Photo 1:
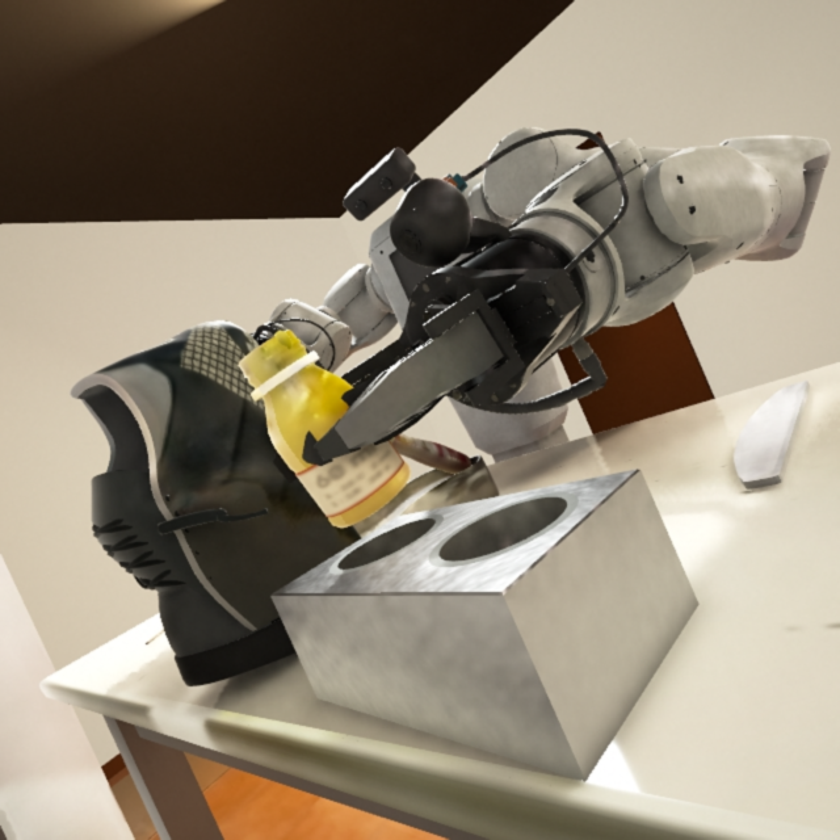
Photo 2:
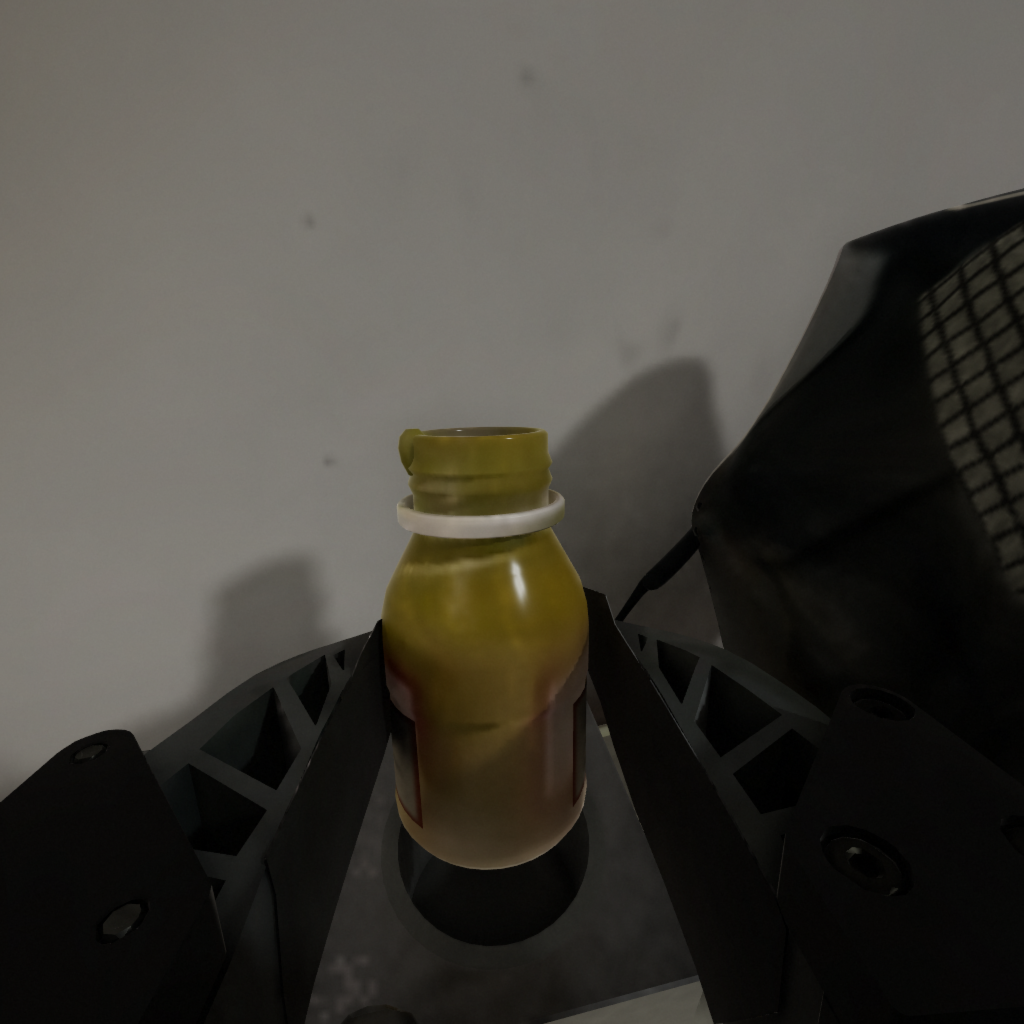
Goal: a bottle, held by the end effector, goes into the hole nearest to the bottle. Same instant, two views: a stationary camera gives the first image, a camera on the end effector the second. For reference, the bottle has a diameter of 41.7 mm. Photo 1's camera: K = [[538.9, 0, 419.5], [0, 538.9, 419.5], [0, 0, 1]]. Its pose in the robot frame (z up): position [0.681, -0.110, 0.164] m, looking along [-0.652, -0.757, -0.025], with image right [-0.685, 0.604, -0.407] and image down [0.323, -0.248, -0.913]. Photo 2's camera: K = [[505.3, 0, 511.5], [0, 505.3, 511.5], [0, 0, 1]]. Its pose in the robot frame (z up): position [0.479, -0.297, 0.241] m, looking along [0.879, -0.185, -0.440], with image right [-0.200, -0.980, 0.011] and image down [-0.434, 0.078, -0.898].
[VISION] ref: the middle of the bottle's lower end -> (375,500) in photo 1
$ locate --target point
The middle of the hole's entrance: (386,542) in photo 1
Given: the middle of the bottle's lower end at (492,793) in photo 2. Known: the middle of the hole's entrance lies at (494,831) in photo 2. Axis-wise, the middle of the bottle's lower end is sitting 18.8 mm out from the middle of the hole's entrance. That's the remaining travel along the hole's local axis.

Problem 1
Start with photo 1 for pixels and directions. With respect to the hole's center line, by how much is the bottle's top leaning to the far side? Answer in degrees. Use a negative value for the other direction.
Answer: -6
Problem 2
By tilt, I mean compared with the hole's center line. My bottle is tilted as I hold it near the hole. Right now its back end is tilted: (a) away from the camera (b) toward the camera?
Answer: b
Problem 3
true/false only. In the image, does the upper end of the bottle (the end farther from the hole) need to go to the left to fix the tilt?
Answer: false
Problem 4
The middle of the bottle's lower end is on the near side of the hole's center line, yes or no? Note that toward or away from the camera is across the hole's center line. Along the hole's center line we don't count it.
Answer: No
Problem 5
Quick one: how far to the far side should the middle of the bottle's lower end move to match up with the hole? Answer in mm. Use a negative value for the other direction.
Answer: -1
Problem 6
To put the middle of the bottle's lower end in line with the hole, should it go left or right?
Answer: Left
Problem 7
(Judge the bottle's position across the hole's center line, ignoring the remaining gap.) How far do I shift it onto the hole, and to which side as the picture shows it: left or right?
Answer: 3 mm to the left
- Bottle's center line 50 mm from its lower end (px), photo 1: (307,406)
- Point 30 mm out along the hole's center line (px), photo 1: (358,480)
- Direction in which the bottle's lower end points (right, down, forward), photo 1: [0.56, 0.81, 0.16]
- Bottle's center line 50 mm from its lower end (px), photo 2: (484,583)
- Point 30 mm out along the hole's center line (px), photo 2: (493,747)
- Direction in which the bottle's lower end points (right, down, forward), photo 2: [0.02, 0.97, 0.23]
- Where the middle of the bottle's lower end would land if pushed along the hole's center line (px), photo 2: (492,844)
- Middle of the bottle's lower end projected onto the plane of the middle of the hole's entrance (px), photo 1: (392,539)
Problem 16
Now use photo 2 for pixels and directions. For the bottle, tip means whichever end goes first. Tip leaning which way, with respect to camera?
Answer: Toward the camera.
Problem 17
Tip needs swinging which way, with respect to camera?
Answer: Away from the camera.
